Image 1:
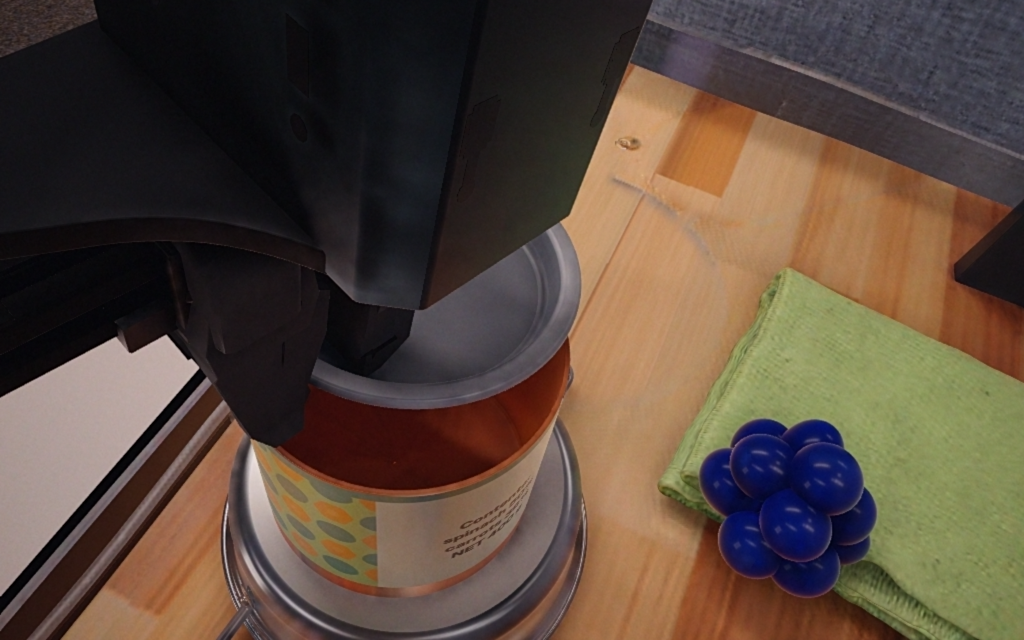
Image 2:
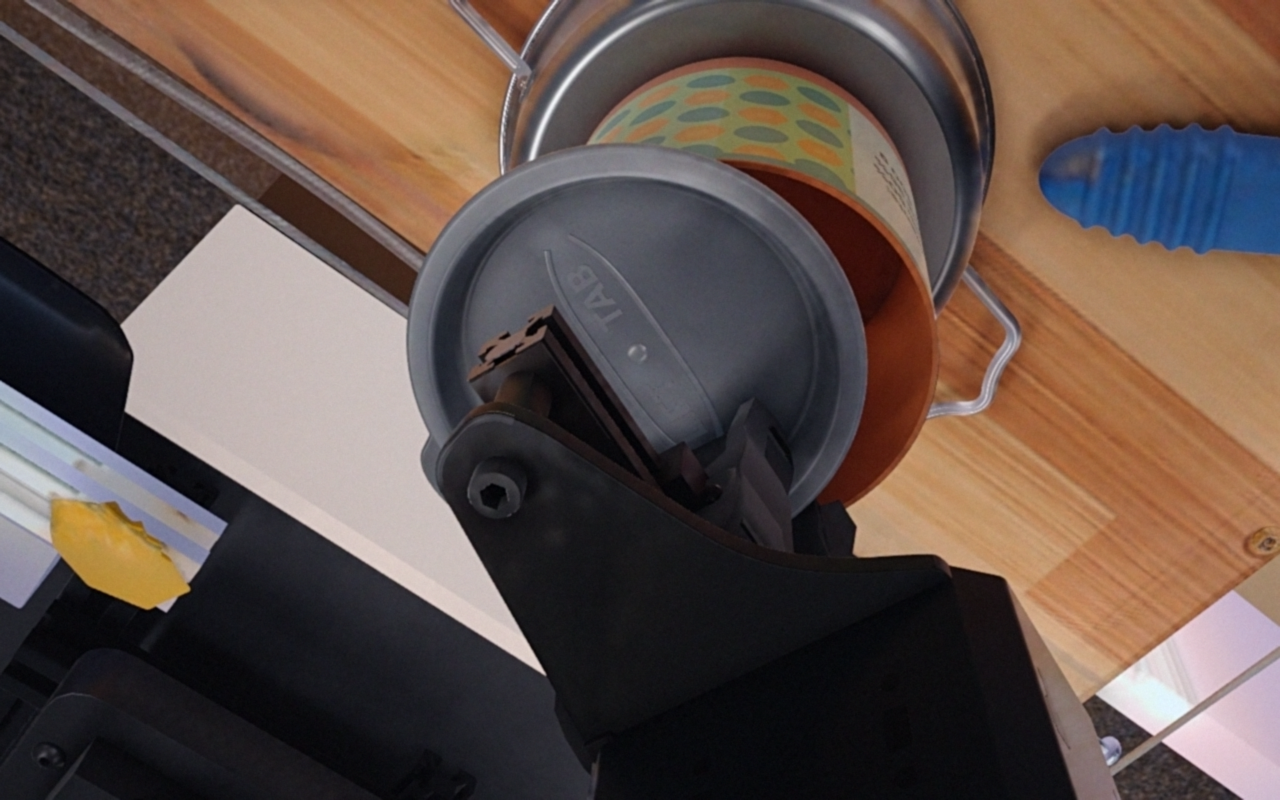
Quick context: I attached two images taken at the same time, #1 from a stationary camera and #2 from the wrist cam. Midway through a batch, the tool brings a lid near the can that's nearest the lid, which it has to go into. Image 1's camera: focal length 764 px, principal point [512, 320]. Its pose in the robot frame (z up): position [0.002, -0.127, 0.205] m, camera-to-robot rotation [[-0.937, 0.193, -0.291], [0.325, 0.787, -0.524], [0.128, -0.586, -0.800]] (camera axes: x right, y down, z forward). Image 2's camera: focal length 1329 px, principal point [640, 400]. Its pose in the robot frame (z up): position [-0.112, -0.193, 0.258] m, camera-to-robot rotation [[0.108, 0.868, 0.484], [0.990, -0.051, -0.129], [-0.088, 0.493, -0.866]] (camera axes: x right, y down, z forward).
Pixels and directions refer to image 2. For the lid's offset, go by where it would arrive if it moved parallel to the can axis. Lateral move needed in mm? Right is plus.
12 mm
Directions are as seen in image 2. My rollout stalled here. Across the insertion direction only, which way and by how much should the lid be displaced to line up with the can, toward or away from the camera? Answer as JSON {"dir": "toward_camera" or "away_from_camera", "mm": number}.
{"dir": "away_from_camera", "mm": 1}
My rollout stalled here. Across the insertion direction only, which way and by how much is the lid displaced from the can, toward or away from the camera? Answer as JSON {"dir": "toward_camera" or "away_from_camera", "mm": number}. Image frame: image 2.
{"dir": "toward_camera", "mm": 1}
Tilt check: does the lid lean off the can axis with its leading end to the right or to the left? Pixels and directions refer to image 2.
right
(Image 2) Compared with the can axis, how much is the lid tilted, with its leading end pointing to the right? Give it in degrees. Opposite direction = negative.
3
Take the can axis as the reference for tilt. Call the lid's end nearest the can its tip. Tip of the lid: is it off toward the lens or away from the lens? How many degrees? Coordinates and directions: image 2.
Away from the lens, 2°
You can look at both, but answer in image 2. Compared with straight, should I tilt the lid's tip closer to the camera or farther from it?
Closer to the camera.
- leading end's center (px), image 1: [411, 281]
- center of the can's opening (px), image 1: [406, 339]
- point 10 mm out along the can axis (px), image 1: [407, 307]
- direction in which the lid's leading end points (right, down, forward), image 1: [-0.15, 0.63, 0.76]
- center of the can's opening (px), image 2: [721, 364]
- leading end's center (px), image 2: [638, 352]
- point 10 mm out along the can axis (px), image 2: [718, 398]
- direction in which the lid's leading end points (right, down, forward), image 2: [0.14, -0.46, 0.88]
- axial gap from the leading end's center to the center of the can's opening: 2 mm
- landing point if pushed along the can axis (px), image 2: [639, 345]
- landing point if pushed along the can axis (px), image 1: [410, 288]
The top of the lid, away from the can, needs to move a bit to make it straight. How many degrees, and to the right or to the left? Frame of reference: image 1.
2° to the left
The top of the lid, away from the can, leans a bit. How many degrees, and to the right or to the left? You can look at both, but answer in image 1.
2° to the right
